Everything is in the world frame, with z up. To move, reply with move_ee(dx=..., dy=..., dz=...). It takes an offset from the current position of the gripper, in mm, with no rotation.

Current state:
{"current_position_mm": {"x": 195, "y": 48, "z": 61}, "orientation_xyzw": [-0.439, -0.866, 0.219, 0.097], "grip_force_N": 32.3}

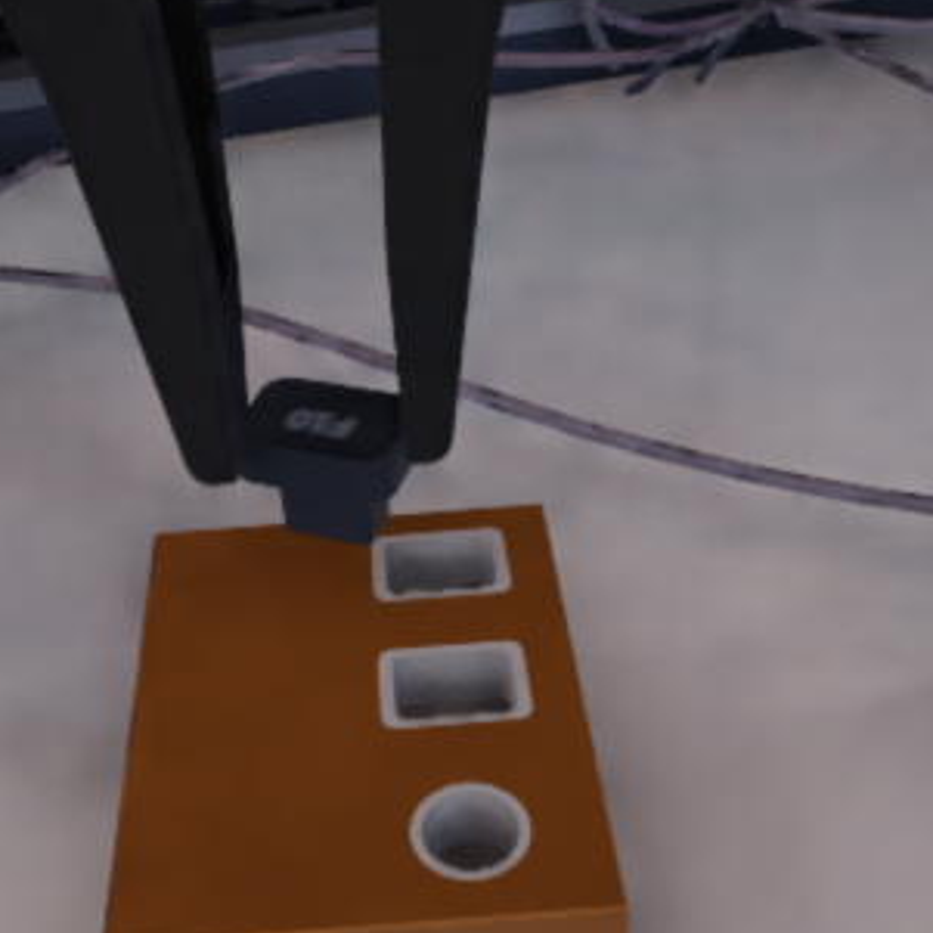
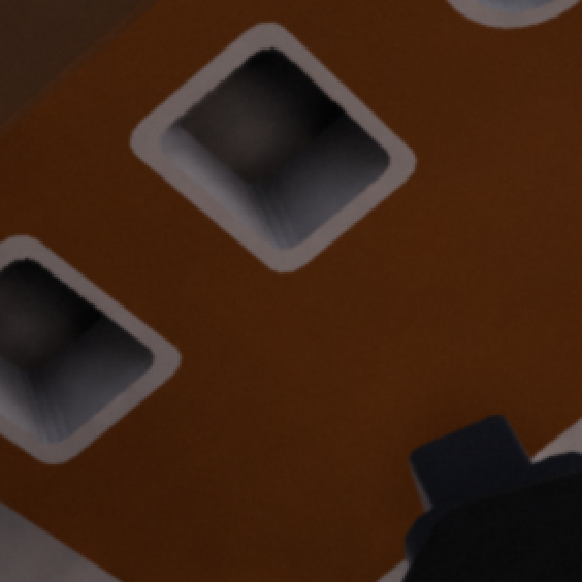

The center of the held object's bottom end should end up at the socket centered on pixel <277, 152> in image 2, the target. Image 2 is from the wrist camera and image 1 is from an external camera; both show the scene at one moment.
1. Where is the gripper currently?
{"x": 195, "y": 48, "z": 61}

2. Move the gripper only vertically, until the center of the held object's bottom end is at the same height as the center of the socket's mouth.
move_ee(dx=0, dy=0, dz=-20)

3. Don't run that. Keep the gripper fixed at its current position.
move_ee(dx=0, dy=0, dz=0)

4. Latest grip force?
32.3 N
